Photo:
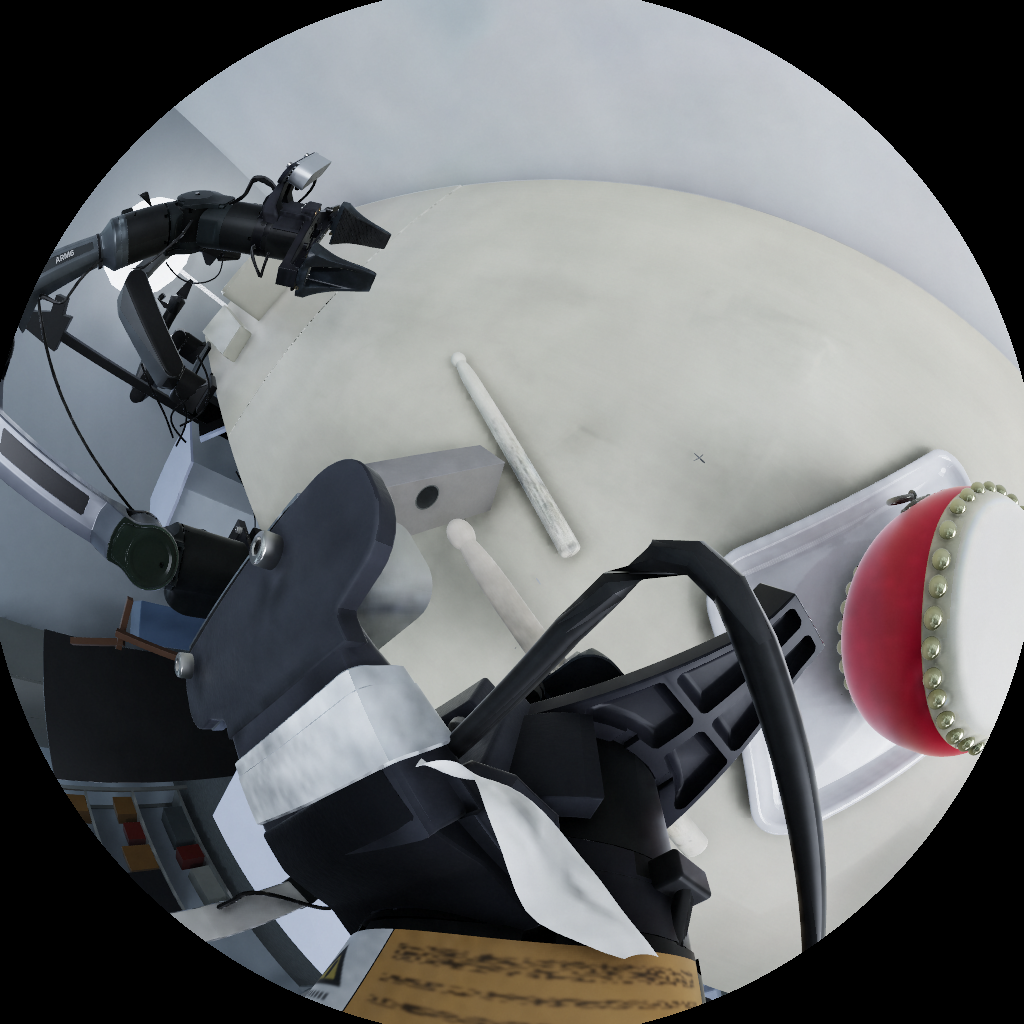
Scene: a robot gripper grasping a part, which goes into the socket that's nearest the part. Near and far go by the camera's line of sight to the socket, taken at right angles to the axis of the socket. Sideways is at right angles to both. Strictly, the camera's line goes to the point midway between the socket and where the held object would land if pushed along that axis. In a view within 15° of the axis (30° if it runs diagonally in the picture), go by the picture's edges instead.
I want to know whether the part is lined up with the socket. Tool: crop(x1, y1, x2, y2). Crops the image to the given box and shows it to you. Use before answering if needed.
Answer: crop(400, 450, 550, 600)
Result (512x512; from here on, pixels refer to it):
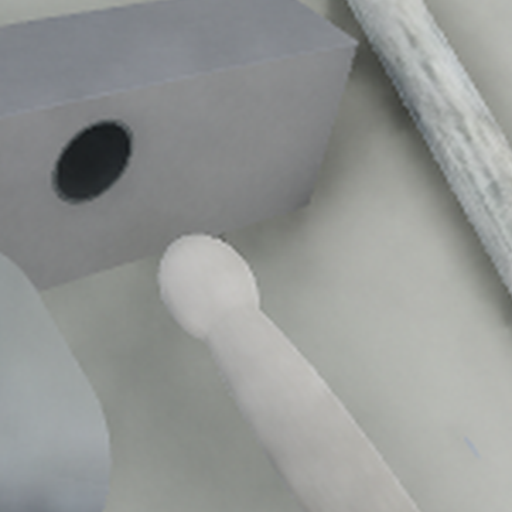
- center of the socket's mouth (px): (93, 161)
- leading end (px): (178, 243)
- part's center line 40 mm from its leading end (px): (309, 438)
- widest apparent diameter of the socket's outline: 89 px
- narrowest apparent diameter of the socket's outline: 57 px
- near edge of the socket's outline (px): (72, 141)
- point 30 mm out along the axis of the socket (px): (197, 259)
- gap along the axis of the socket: 24.8 mm
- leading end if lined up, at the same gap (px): (177, 241)
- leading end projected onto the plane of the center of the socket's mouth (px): (94, 163)

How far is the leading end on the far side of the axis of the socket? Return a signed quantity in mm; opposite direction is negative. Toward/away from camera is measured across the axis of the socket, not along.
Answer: 0.5

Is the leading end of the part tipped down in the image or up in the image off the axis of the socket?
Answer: up
